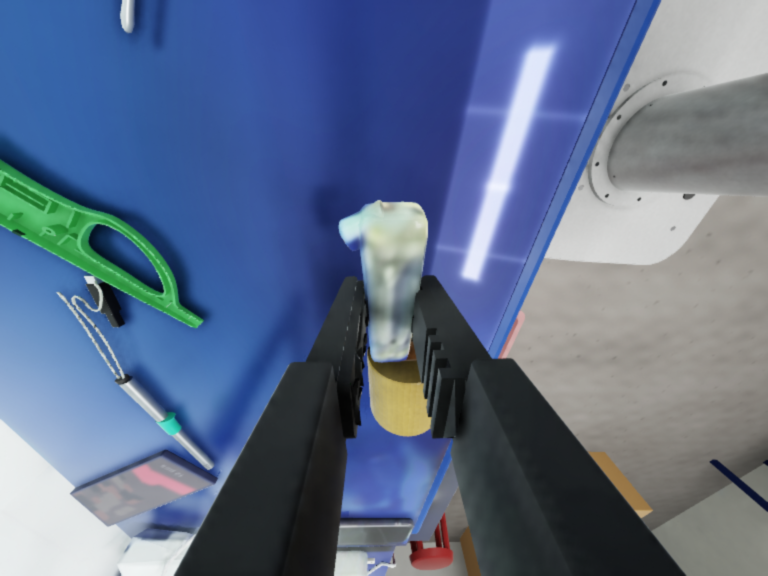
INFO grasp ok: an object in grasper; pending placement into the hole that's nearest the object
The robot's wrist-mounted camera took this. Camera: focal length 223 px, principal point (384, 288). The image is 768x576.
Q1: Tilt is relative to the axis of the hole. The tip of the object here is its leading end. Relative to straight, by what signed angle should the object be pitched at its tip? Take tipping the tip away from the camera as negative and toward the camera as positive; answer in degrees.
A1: +19°
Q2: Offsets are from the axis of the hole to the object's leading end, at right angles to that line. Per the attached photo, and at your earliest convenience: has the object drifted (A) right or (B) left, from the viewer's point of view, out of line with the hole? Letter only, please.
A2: B
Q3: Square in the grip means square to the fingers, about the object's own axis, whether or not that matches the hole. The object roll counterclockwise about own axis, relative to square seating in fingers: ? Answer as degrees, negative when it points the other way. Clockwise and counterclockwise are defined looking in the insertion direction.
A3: 2
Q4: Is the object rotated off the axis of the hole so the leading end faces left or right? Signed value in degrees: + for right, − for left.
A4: -1
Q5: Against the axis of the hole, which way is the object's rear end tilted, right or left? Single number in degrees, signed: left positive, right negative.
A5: -1
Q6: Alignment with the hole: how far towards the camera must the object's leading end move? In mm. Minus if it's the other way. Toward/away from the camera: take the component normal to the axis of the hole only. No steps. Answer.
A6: -3.6
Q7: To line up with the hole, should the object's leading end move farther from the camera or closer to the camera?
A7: Farther
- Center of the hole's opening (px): (406, 350)
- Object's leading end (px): (389, 353)
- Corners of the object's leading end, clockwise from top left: (372, 345), (404, 343), (406, 362), (373, 364)
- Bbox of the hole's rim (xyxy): [387, 341, 428, 360]
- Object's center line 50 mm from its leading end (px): (390, 253)
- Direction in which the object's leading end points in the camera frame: [0.01, 0.69, 0.72]
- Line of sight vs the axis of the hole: 47°
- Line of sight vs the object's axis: 27°
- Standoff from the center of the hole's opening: 1.1 mm
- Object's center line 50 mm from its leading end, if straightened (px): (388, 227)
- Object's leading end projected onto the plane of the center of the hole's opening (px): (389, 355)
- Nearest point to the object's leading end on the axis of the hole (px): (407, 348)
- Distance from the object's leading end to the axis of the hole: 8.0 mm
